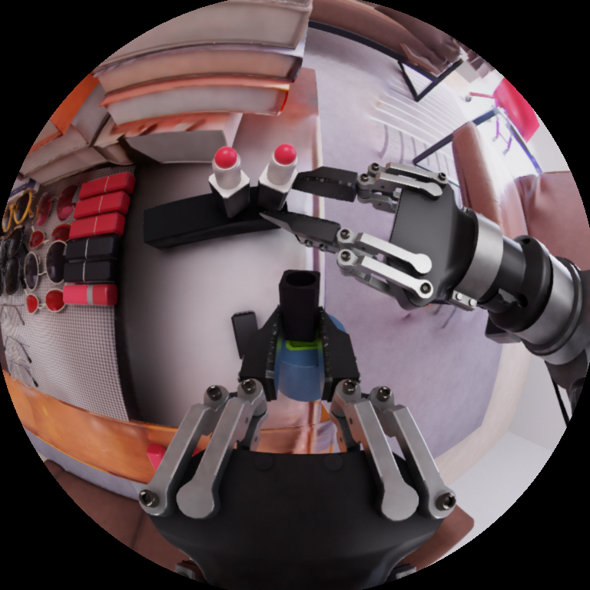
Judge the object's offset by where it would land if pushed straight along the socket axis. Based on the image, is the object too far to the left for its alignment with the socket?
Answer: Yes
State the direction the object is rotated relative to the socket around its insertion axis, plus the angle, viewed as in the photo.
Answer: clockwise, 10°
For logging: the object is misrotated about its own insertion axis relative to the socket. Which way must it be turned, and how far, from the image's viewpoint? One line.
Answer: counterclockwise 10 degrees
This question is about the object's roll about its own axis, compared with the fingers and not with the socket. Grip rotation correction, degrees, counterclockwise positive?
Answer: +6°
